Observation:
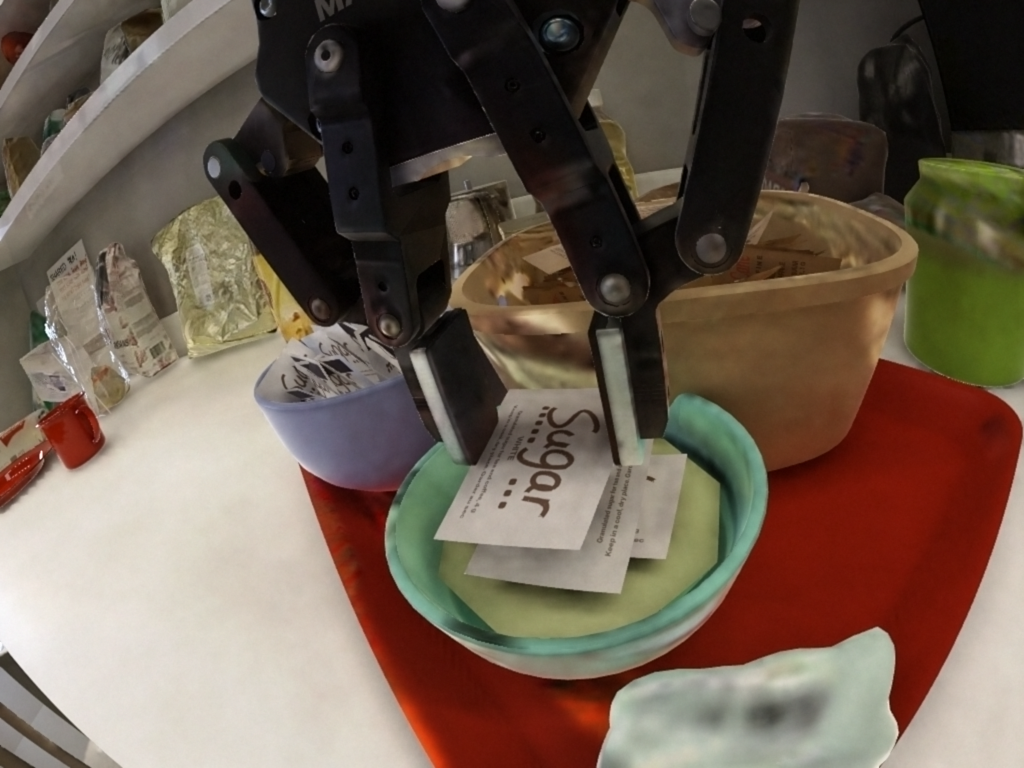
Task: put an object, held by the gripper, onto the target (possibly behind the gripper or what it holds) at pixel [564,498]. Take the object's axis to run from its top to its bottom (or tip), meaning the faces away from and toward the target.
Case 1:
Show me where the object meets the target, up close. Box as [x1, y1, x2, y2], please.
[390, 350, 680, 640]
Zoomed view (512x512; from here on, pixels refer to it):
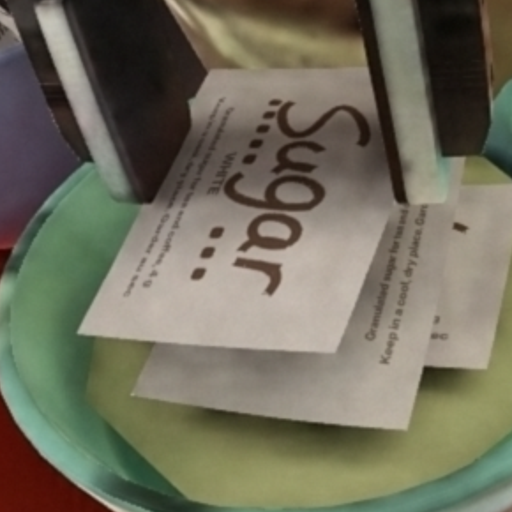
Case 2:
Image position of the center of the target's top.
(308, 261)
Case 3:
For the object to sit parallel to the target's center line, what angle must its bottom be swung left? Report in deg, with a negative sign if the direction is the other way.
0
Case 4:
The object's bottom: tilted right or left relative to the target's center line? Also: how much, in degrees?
0°
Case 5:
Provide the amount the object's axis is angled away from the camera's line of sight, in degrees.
55°
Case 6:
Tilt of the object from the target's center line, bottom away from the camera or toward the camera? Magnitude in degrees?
0°
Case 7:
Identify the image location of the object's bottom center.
(274, 183)
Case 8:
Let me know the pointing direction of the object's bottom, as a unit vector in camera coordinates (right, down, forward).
[0.24, 0.87, 0.43]
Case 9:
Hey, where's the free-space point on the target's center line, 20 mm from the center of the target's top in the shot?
(282, 161)
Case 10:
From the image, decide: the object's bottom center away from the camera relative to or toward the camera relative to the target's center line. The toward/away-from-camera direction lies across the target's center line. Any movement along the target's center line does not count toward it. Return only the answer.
Toward
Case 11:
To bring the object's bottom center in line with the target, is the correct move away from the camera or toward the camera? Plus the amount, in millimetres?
Away, 1.8 mm
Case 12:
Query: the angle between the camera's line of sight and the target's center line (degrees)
49°
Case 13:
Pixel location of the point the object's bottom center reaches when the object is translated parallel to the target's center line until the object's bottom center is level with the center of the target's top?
(298, 271)
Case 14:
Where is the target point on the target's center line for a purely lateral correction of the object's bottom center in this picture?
(285, 173)
